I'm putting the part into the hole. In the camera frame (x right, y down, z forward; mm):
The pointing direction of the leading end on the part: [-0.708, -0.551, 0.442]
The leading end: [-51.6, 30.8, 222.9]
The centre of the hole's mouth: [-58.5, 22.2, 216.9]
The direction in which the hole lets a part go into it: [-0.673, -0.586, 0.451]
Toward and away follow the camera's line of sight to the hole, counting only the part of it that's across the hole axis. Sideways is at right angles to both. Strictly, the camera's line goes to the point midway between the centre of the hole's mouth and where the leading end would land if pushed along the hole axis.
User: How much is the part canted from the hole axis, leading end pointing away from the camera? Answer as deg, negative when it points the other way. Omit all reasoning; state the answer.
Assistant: 0.3

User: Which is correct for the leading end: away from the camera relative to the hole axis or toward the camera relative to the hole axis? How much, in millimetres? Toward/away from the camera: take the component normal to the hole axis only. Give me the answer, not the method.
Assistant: Away, 10.4 mm

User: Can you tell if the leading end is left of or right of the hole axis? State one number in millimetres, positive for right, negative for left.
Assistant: 1.1

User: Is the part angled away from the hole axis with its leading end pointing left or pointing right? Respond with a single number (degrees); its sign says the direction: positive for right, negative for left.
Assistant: -2.8
